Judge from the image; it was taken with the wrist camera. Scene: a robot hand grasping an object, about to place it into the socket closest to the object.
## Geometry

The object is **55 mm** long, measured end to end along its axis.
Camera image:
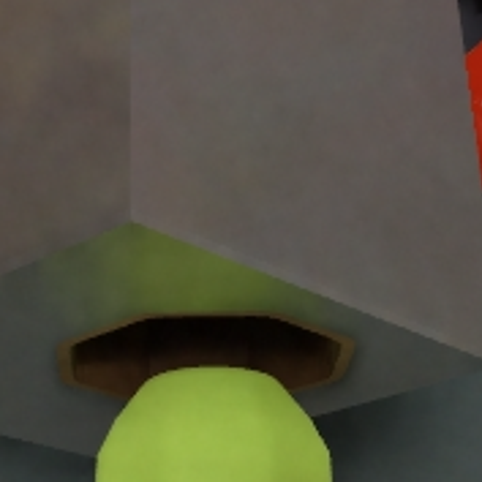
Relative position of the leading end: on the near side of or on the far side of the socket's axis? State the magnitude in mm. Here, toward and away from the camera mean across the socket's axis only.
far side, 1.9 mm

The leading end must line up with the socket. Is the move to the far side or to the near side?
near side

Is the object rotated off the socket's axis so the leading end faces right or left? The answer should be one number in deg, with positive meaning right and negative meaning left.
1

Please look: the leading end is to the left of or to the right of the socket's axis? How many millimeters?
right, 0.5 mm

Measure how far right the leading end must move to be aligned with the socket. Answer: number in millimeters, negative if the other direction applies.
-0.5
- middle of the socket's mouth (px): (204, 362)
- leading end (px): (211, 386)
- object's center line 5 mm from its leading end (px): (212, 448)
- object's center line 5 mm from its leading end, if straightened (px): (213, 448)
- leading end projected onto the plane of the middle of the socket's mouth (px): (211, 369)
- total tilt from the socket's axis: 1°
